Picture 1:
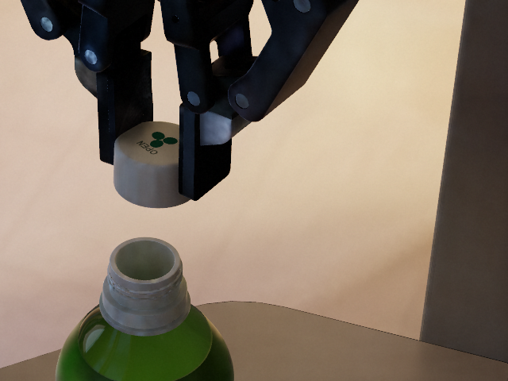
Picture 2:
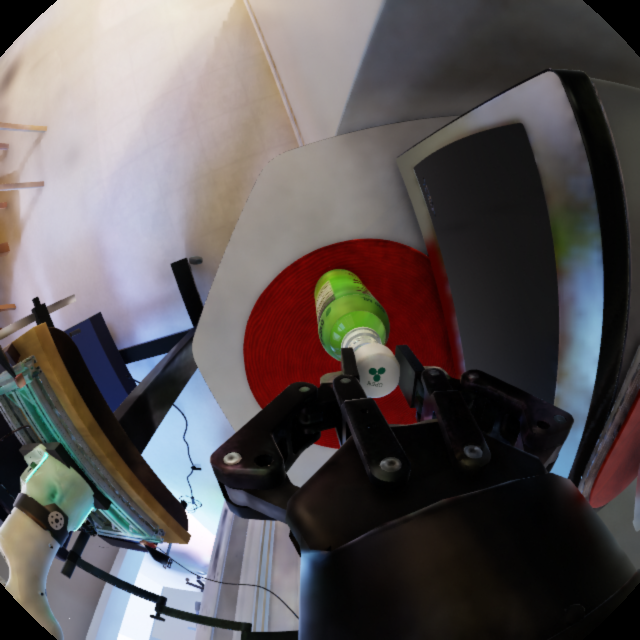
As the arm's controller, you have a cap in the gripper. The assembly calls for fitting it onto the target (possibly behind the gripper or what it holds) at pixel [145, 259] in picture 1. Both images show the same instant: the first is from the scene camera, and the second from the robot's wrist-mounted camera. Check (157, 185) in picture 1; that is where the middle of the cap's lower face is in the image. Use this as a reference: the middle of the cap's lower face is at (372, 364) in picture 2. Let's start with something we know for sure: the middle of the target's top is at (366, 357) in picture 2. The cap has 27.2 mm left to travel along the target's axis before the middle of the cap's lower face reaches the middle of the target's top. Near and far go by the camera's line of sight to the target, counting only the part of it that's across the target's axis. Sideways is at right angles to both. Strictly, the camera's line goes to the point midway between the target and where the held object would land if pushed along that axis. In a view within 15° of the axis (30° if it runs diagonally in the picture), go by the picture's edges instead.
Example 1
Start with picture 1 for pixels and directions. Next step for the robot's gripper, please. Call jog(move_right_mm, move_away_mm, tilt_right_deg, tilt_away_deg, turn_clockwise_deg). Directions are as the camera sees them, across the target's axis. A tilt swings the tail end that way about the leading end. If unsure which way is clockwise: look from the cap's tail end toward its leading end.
jog(-4.1, -8.2, -1, -5, 0)
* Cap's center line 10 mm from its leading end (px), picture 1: (157, 160)
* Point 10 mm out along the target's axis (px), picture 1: (145, 238)
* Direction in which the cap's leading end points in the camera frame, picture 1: [-0.06, 0.82, 0.56]
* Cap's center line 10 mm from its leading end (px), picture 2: (374, 371)
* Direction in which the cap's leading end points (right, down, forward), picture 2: [0.00, -0.25, 0.97]
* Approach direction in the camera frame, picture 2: [-0.04, -0.33, 0.94]
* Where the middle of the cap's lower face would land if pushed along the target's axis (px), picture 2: (364, 346)
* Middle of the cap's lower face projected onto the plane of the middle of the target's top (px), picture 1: (156, 244)
